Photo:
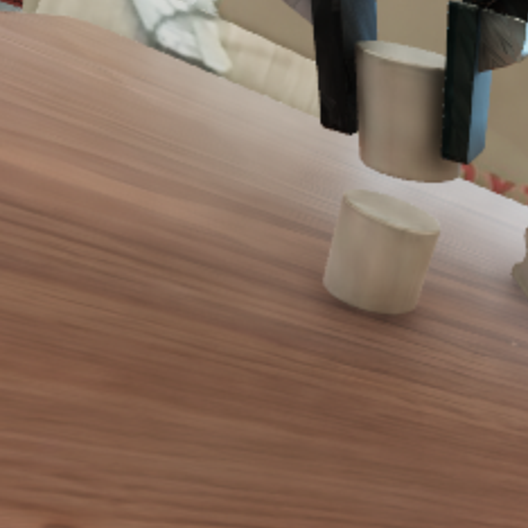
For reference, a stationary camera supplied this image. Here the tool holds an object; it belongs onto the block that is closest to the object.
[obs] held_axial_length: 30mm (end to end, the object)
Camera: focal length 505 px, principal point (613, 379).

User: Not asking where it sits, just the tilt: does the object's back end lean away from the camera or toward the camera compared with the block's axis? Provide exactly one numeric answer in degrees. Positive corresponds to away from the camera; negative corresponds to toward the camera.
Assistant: -6
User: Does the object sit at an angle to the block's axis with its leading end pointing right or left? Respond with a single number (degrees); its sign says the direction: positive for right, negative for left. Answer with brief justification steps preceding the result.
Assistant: Leading end at (411, 166)
30 mm back along its center line: (413, 54)
If it were straight, that would be at (439, 62)
The difference has a component of 28.1 px left
At about 4.12 px/mm, that's 28.1 / 4.12 = 6.8 mm
Its back end leans asin(6.8 / 30) = 13° that way, so its leading end points right
Answer: 13
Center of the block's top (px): (394, 210)
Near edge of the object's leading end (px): (409, 181)
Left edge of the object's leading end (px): (360, 156)
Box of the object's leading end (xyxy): [359, 149, 460, 183]
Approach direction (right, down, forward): [-0.43, 0.80, 0.42]
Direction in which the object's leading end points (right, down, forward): [-0.24, 0.78, 0.58]
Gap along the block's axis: 13.5 mm
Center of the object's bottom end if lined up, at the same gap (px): (405, 167)
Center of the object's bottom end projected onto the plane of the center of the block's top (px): (400, 207)
